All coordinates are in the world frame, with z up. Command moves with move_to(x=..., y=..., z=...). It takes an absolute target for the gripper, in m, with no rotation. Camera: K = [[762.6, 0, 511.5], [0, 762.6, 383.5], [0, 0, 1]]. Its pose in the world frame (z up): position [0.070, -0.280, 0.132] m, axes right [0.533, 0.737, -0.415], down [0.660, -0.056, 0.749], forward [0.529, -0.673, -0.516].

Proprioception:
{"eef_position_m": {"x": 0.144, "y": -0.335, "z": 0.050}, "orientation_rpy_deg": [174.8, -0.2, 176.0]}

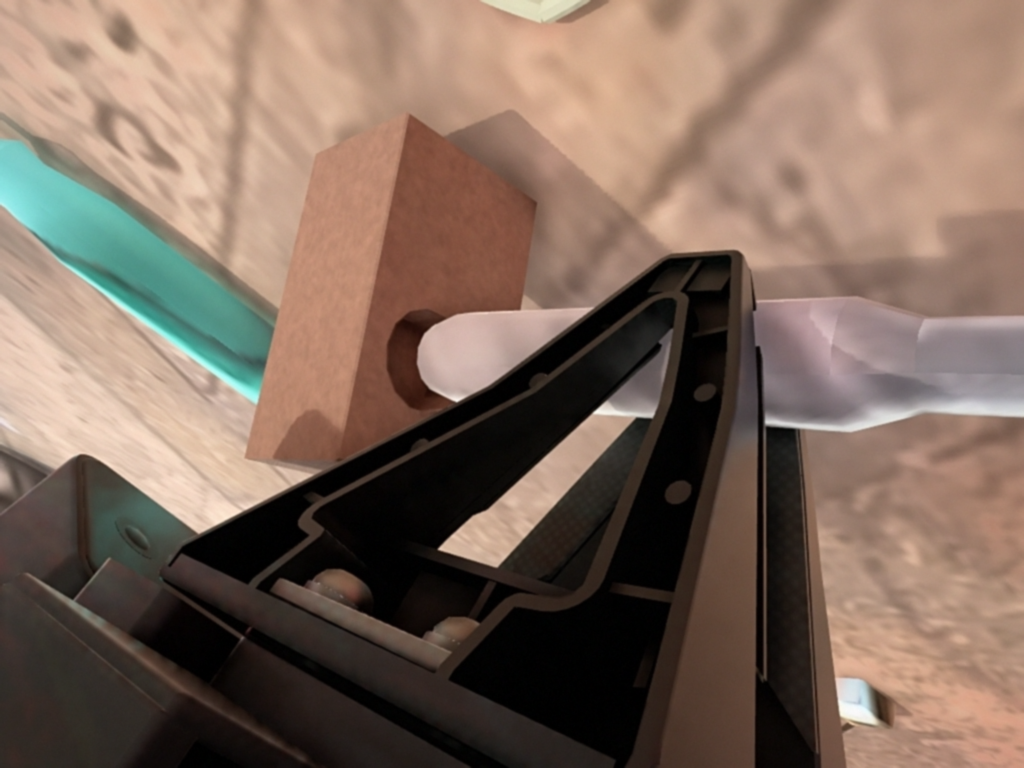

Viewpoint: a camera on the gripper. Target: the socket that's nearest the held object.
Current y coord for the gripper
-0.335
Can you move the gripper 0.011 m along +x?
move_to(x=0.155, y=-0.335, z=0.050)
